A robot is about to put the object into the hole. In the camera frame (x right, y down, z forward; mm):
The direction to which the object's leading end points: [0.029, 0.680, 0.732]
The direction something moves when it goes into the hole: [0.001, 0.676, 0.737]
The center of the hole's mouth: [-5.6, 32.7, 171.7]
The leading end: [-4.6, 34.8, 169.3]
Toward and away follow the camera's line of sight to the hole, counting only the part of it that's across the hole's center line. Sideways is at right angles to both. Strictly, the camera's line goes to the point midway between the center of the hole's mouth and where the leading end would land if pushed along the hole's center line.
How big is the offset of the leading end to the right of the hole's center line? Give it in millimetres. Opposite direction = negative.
1
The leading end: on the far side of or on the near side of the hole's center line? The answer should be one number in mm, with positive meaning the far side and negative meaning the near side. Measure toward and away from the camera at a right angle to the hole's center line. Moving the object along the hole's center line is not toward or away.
-3
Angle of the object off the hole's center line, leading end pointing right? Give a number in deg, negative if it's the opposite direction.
2
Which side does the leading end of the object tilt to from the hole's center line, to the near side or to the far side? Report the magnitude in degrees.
0 degrees
